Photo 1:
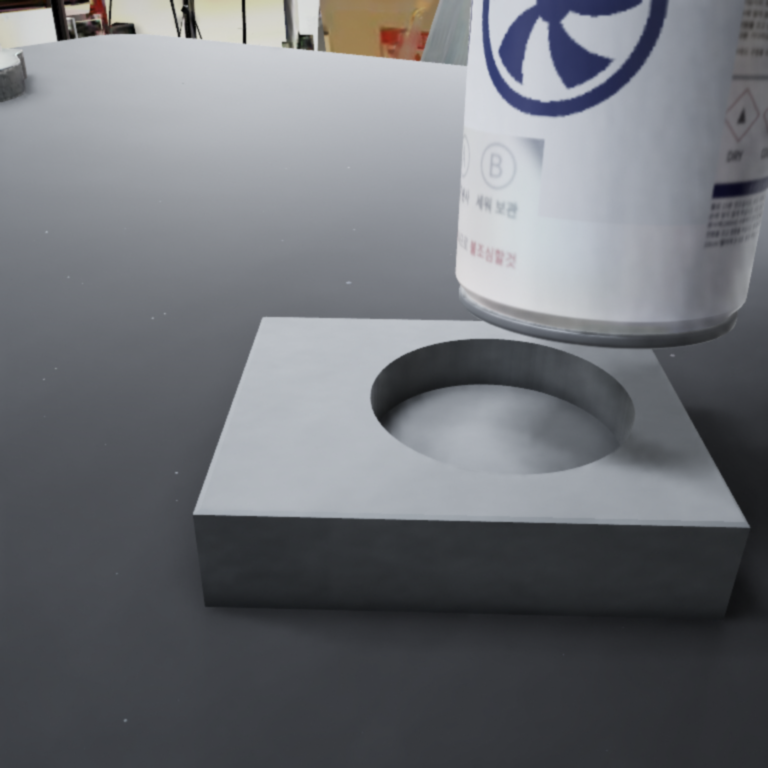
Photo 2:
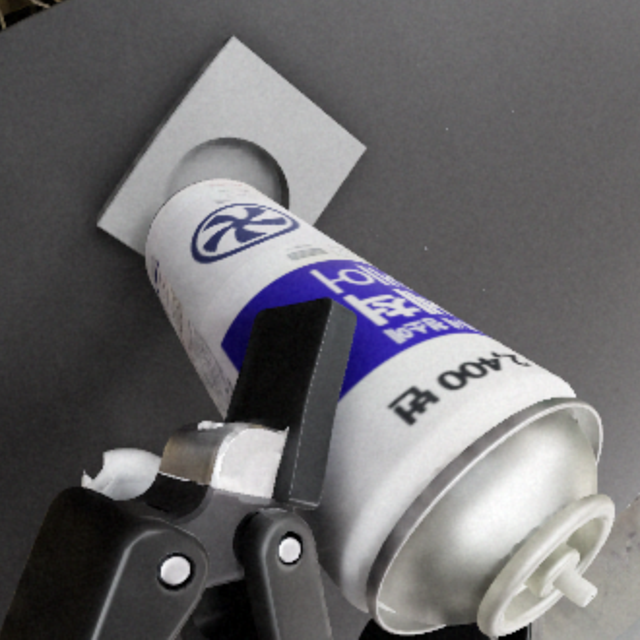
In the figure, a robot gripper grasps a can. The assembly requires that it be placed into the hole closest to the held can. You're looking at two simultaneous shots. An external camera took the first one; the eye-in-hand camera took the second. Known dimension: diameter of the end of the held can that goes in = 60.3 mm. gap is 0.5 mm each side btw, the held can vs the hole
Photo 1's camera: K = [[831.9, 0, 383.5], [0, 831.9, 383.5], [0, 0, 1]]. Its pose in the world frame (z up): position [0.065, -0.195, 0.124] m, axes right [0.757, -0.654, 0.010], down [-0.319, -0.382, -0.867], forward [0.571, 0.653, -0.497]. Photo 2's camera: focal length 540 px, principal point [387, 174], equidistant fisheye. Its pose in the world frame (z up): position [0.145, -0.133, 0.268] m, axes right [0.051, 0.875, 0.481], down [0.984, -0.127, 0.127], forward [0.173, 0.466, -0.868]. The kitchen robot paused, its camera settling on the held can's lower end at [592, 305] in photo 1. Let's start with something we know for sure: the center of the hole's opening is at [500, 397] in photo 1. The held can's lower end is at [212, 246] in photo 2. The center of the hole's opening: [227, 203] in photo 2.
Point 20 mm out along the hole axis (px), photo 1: [507, 320]
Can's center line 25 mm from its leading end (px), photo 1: [606, 189]
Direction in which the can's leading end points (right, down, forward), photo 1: [-0.02, 0.93, 0.37]
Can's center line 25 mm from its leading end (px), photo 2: [231, 268]
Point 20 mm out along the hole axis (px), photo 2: [237, 211]
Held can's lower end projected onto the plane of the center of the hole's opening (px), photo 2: [203, 233]
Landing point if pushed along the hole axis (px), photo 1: [578, 403]
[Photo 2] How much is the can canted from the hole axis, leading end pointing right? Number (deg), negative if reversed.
-6
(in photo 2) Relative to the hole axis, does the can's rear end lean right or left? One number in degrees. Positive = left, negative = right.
-6
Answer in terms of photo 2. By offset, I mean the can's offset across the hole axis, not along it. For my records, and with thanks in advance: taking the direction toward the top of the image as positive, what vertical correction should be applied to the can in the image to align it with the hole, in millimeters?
+12.7 mm
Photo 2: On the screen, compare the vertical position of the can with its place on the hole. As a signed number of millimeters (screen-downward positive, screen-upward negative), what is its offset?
+12.7 mm
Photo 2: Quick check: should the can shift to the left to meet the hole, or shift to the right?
It should shift to the right.
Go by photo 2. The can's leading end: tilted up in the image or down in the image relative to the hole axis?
Up
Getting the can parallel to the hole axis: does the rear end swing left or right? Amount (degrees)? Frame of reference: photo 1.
1 degree right
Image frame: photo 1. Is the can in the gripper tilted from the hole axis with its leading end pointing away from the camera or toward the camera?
Toward
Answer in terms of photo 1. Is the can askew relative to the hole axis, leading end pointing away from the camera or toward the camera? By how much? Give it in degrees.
8 degrees toward
